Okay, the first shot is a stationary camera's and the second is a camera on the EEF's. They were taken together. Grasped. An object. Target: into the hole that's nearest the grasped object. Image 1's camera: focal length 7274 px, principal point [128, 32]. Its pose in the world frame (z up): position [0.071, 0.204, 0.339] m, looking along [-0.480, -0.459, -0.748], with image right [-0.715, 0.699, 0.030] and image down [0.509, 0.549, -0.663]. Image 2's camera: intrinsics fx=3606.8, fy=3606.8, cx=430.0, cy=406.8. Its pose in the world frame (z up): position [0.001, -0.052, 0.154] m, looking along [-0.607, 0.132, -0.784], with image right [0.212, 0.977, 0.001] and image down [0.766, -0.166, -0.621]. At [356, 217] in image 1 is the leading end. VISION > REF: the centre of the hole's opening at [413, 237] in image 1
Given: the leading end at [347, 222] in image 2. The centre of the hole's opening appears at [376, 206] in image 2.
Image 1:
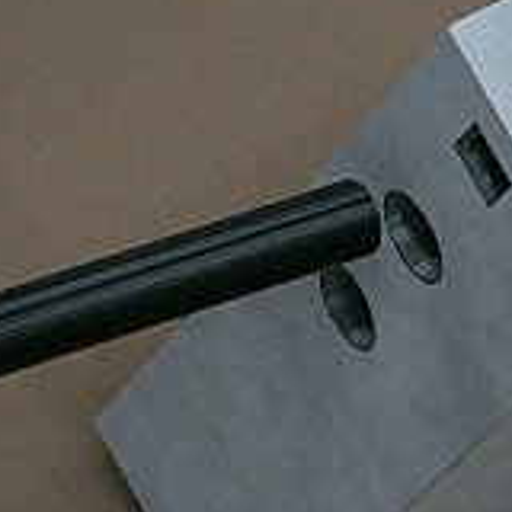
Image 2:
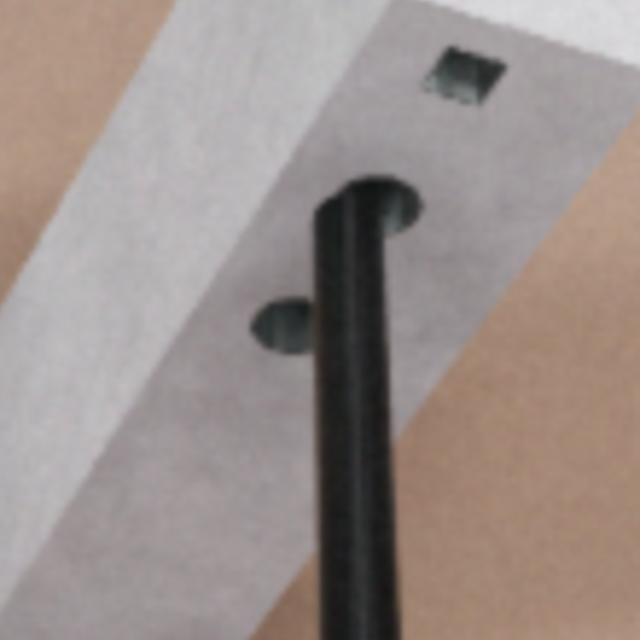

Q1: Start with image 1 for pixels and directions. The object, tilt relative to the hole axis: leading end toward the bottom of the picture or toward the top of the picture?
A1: Down

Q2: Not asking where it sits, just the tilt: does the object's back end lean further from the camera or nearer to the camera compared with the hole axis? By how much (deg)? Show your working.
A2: If it were straight, the object would be seen about 66° from end-on
It's seen about 55° from end-on
Its back end leans 66 - 55 = 11° nearer to the camera, so its leading end points further from the camera
Answer: 11° nearer

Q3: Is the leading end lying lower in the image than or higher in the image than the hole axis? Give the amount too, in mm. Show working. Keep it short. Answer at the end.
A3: Leading end at [356, 217], hole at [413, 237]
Gap along the axis ≈ 3.5 mm
Pushed straight in, it lands at [396, 198]
Its miss has a component of 42.7 px toward the top of the picture
Scale that way ≈ 13.84 px/mm
Offset = 42.7 / 13.84 = 3.1 mm
Answer: 3.1 mm higher
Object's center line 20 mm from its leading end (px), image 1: [135, 289]
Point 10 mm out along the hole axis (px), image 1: [299, 294]
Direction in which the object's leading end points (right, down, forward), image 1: [0.80, -0.24, 0.55]
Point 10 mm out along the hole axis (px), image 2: [378, 301]
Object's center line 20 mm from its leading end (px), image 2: [352, 376]
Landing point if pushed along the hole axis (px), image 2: [346, 190]

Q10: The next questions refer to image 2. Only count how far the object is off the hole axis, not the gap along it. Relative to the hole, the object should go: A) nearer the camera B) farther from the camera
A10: B
